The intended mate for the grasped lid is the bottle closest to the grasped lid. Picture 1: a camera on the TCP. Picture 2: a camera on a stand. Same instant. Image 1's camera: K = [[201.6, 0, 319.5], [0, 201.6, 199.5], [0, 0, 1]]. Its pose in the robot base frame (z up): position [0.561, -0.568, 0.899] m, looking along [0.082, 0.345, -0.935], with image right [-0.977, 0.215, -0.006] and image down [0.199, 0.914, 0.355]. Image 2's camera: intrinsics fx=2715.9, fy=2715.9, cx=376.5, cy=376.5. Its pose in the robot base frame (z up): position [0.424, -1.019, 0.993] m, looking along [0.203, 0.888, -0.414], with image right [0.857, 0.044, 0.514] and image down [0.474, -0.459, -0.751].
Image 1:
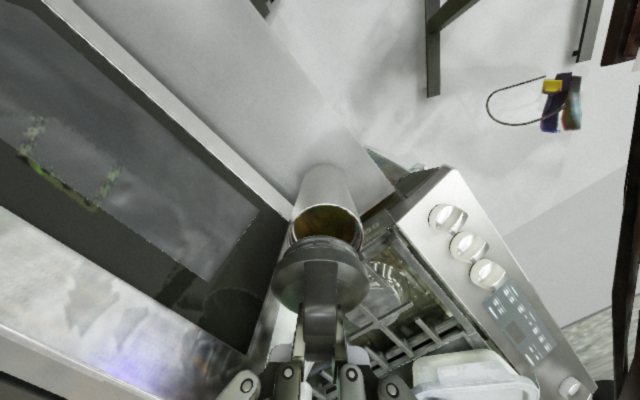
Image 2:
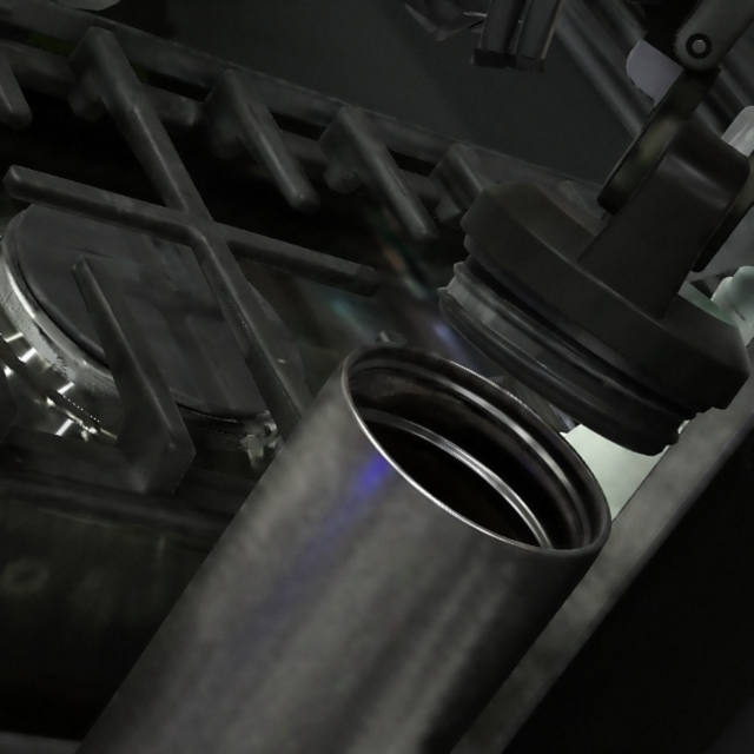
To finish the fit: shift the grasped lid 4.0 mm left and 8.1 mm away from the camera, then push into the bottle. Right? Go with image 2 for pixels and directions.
Not yet. That move goes the wrong way. Tilt the grasped lid's tail end 15.7° toward the camera, pivoting on its leading end. Shift the grasped lid 4.0 mm left and 8.1 mm toward the camera. Then guide it straight in.
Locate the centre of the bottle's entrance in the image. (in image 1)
(325, 239)
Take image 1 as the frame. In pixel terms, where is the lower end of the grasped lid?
(320, 258)
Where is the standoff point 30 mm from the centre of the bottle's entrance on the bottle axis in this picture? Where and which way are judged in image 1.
(326, 259)
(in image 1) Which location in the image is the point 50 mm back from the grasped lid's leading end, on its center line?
(319, 319)
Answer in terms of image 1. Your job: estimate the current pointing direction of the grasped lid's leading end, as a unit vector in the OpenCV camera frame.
[0.01, -0.59, 0.80]
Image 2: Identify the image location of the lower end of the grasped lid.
(544, 382)
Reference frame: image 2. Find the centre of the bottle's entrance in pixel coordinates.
(477, 446)
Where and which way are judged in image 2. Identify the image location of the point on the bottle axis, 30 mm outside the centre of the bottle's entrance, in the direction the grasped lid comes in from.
(547, 348)
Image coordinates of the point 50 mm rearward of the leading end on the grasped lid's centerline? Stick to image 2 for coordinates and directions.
(669, 205)
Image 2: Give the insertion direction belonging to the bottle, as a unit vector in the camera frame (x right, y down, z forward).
[-0.51, 0.75, 0.41]
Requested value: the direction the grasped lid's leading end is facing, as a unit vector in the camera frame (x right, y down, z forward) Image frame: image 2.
[-0.56, 0.81, 0.15]
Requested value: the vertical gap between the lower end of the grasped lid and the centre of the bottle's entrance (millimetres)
19.5 mm
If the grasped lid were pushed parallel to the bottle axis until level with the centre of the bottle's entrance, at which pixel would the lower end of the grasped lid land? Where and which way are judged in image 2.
(500, 444)
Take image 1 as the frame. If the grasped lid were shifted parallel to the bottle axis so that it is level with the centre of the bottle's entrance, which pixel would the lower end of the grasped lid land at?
(320, 246)
